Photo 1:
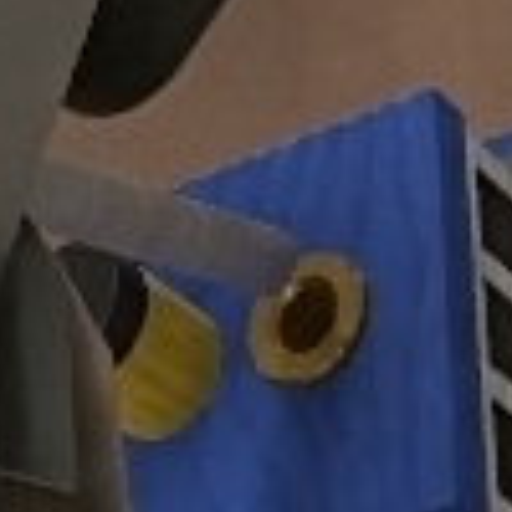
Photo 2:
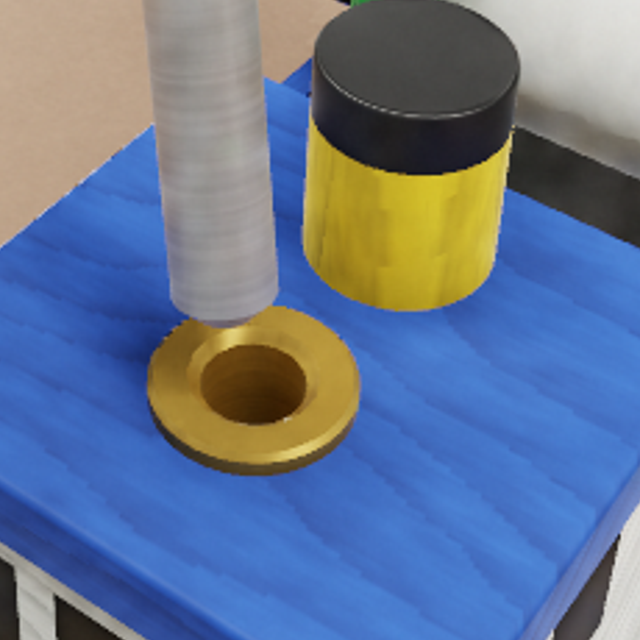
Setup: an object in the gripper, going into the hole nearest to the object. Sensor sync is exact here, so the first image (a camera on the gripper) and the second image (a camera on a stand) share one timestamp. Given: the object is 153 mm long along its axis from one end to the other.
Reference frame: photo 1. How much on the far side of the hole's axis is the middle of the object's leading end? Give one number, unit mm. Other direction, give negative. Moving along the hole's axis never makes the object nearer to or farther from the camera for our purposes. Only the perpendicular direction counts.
-2.8
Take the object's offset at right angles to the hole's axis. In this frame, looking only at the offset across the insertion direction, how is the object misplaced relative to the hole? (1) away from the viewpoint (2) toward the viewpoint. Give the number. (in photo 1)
2
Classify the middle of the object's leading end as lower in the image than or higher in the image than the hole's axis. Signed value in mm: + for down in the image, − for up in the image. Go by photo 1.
-3.1
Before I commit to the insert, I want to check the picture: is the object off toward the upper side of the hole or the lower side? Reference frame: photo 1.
It's off toward the upper side in the picture.
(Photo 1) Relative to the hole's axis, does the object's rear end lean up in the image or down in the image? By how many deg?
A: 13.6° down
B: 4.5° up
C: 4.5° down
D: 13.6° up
A
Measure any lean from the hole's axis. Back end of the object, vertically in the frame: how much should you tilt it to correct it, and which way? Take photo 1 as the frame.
13.6°, up
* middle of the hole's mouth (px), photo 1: (302, 316)
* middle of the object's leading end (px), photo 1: (281, 266)
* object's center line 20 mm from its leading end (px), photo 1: (163, 229)
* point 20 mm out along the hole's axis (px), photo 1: (204, 242)
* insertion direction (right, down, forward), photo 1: [0.58, 0.59, 0.56]
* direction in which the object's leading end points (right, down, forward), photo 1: [0.67, 0.38, 0.64]
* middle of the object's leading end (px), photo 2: (226, 312)
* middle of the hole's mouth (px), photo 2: (253, 374)
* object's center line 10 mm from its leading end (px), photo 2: (216, 193)
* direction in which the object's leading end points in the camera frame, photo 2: [0.07, 0.92, 0.37]
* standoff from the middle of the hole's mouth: 10.4 mm
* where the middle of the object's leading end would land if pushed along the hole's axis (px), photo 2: (224, 407)
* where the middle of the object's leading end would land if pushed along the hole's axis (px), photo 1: (330, 304)
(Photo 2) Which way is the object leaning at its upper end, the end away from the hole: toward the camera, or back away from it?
Back away from it
